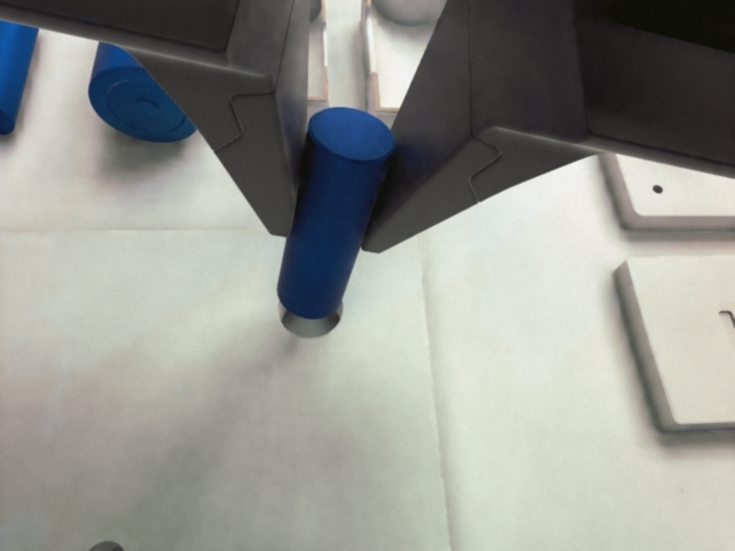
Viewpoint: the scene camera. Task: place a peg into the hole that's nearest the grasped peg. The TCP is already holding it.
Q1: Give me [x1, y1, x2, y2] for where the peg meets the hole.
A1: [160, 80, 480, 400]
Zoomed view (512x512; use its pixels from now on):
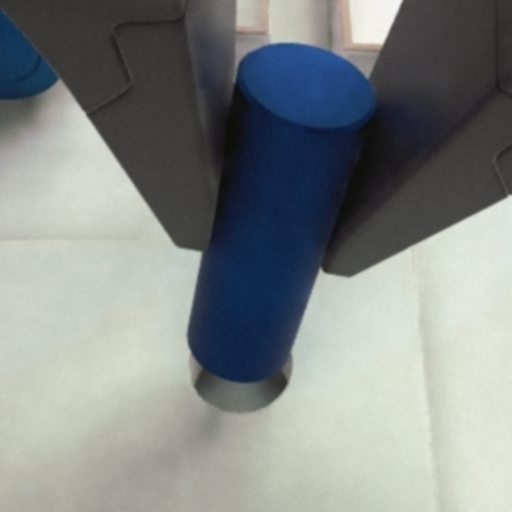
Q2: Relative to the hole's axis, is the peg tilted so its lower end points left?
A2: yes
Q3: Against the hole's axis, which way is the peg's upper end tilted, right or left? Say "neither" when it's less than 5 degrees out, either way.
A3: right
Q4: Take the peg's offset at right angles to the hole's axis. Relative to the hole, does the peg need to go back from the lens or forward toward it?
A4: Back from the lens, 1.8 mm.
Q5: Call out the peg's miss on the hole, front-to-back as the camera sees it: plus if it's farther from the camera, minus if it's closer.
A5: -1.8 mm
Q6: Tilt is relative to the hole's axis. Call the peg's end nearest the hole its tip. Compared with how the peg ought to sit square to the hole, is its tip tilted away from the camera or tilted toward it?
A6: Toward it
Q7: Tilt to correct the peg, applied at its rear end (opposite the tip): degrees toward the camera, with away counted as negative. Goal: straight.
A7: 11°
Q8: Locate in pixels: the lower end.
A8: (238, 341)
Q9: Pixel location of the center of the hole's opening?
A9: (240, 363)
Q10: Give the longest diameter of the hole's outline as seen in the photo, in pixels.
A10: 104 px
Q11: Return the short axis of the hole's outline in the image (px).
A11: 94 px
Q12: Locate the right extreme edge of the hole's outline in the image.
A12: (292, 361)
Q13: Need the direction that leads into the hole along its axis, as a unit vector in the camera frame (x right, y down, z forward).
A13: [-0.08, 0.45, 0.89]
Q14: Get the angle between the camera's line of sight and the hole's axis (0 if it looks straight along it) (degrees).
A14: 23 degrees
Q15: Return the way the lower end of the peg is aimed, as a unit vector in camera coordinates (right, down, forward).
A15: [-0.23, 0.61, 0.76]
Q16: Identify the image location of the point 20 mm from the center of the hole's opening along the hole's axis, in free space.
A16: (238, 309)
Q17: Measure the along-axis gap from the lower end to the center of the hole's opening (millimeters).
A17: 12.7 mm
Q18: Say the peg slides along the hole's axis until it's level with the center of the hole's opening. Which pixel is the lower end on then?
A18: (240, 374)
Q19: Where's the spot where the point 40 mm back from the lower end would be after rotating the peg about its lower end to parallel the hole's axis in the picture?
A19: (233, 191)
